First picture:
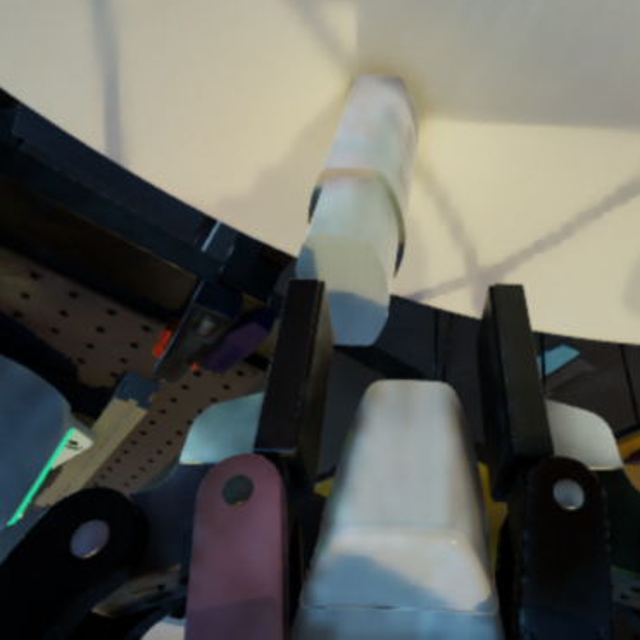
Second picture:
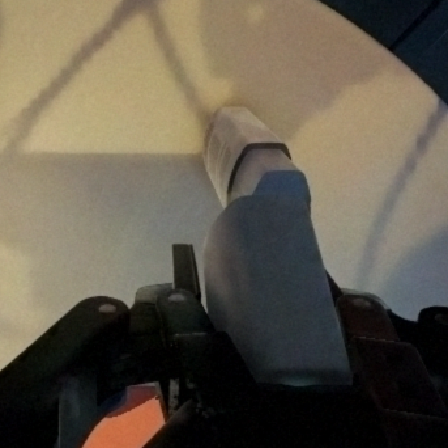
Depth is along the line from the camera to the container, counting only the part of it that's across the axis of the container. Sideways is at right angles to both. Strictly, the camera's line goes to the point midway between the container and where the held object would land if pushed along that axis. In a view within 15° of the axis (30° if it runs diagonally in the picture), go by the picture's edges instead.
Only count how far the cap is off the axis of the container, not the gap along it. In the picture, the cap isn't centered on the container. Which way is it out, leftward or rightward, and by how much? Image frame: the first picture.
Rightward, 21 mm
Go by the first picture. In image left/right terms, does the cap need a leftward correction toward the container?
Yes
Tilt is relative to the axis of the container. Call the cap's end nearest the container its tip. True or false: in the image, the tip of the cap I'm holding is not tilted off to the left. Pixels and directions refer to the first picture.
True
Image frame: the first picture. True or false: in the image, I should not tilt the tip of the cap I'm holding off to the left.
False
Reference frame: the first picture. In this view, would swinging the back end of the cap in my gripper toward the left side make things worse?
Yes
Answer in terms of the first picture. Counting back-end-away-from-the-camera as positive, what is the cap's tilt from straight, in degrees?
-28 degrees
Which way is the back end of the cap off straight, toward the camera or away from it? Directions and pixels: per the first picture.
Toward the camera, by 28°.
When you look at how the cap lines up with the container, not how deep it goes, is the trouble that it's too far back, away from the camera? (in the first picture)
Yes
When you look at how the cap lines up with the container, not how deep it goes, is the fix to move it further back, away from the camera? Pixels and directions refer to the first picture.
No
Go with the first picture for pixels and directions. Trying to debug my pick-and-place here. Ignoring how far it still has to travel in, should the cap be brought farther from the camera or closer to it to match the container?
Closer
